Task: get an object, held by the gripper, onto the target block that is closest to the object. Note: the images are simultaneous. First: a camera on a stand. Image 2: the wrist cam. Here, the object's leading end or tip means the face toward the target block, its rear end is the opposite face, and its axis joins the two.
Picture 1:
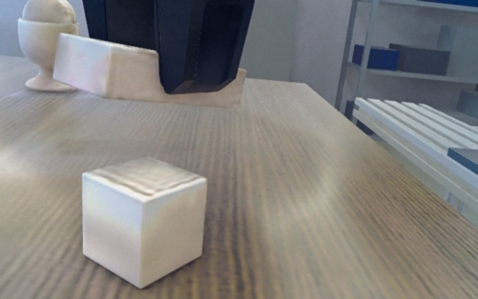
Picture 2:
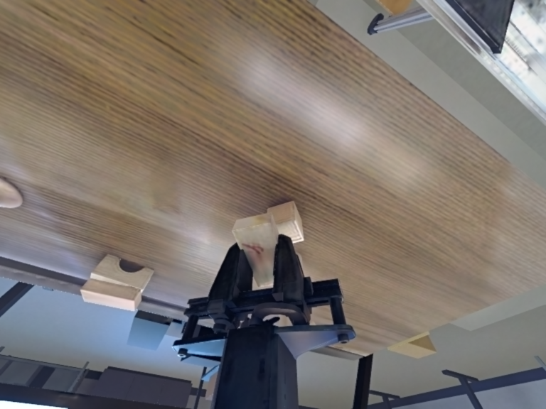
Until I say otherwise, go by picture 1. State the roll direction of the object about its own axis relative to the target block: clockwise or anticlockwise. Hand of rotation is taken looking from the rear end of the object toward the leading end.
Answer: Clockwise
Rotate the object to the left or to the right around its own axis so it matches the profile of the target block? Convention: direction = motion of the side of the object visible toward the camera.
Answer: Right
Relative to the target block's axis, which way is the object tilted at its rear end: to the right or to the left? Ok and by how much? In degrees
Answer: Right, 6.8°
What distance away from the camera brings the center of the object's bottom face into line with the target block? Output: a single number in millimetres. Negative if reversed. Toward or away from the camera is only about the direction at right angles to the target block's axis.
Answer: -18.8
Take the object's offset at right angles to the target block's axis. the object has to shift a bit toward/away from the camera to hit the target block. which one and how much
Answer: toward, 18.8 mm
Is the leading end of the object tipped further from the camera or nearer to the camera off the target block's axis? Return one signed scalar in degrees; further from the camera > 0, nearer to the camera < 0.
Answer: -5.0
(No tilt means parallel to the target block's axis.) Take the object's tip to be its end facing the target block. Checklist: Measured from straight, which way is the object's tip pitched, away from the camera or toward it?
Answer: The tip is pitched 5.0° toward the camera.
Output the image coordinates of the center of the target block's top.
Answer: (146, 175)
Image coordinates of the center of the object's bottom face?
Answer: (154, 96)
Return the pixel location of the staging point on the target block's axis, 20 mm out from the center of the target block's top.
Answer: (149, 114)
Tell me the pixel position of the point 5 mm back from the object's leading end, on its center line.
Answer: (156, 81)
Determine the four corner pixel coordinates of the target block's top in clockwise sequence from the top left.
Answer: (80, 172), (148, 154), (209, 177), (143, 201)
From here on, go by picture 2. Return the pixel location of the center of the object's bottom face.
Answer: (265, 245)
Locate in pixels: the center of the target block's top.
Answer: (285, 234)
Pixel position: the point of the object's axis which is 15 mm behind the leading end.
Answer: (263, 258)
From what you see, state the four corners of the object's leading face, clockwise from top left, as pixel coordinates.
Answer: (236, 219), (271, 211), (291, 268), (260, 273)
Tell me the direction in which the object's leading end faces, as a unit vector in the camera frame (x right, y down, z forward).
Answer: [0.07, -0.47, 0.88]
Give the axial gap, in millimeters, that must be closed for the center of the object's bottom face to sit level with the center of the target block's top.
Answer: 21.9 mm
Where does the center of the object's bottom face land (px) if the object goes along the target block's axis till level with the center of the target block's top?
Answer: (267, 227)
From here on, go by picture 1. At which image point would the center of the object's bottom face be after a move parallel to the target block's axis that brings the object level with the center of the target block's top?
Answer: (151, 156)
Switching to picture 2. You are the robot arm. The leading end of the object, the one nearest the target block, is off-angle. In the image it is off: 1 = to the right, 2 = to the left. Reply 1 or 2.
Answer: 1
